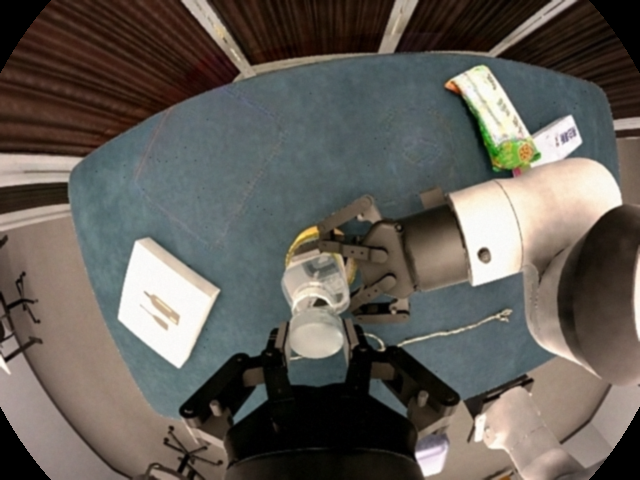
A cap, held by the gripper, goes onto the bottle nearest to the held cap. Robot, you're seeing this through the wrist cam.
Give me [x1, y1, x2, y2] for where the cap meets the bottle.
[260, 270, 360, 370]
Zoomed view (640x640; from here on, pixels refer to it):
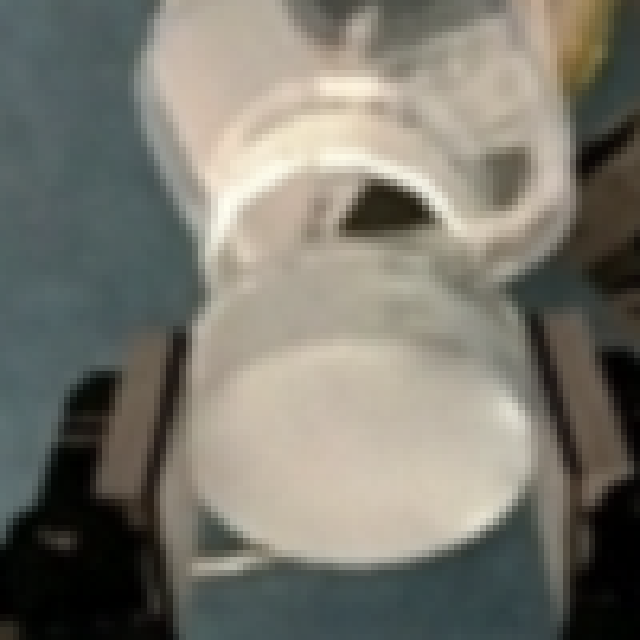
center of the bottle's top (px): (339, 278)
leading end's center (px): (358, 356)
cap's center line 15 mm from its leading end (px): (363, 447)
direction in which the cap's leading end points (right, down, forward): [-0.05, -0.44, 0.90]
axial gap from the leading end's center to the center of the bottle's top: 9.6 mm
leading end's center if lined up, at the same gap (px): (334, 315)
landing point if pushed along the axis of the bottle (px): (362, 317)

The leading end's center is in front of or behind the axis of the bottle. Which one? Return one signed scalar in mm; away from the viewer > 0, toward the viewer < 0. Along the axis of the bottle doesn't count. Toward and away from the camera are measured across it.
+5.4

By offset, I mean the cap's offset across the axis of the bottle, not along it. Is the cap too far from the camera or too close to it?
Too far from the camera, by 5.4 mm.

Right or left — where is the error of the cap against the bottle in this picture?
Right

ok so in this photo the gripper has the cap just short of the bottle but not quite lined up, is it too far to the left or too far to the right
too far to the right

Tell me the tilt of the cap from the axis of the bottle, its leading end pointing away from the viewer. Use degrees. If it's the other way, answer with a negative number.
-13.6

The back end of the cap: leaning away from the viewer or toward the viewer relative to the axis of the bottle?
away

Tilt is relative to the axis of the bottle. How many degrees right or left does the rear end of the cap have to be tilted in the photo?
6.5° left.

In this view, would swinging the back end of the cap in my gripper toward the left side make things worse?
No
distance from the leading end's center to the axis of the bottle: 6.4 mm
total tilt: 15.0°
